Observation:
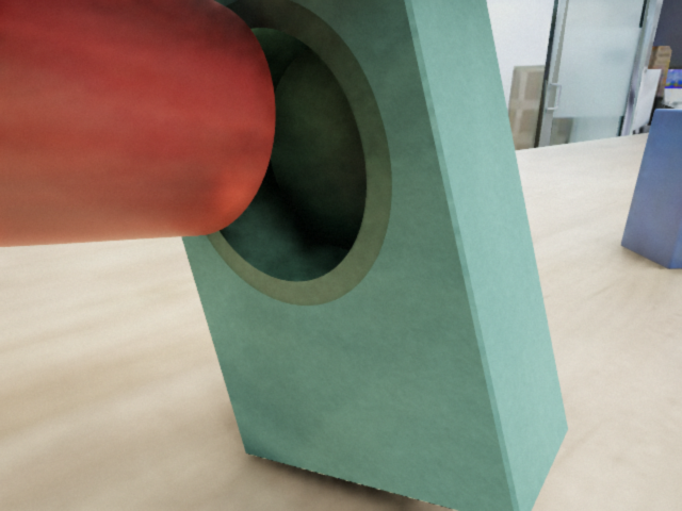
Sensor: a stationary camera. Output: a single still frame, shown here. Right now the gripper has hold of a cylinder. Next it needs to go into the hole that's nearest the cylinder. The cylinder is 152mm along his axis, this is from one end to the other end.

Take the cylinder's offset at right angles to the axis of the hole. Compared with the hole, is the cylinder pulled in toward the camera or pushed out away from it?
Pushed out

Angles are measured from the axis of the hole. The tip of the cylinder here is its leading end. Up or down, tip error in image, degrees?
Down 12°

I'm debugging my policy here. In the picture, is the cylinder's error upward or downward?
Upward

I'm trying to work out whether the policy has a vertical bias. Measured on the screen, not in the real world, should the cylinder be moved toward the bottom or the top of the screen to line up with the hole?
Bottom

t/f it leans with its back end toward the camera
true
